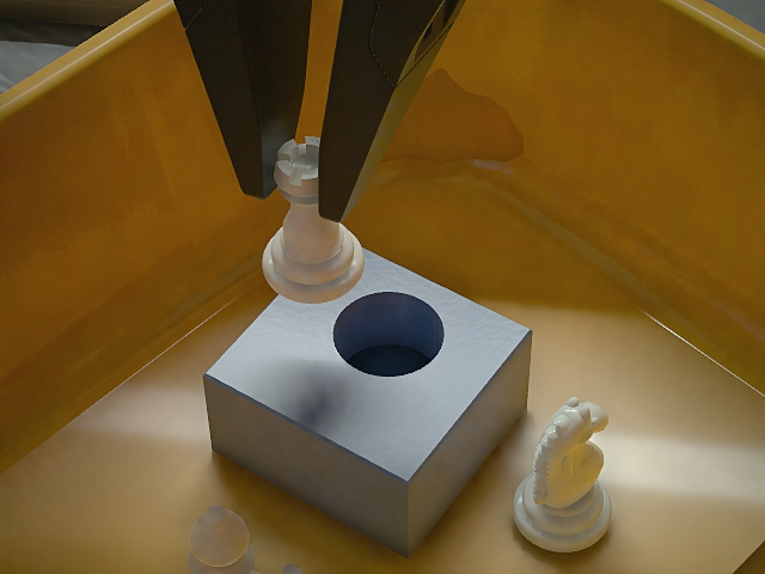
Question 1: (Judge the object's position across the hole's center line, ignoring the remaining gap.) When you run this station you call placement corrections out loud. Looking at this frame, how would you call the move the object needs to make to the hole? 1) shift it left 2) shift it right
2

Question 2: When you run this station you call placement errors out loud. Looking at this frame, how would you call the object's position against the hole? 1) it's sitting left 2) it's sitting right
1

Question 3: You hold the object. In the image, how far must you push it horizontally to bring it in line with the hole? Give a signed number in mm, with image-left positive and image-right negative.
-13.4 mm
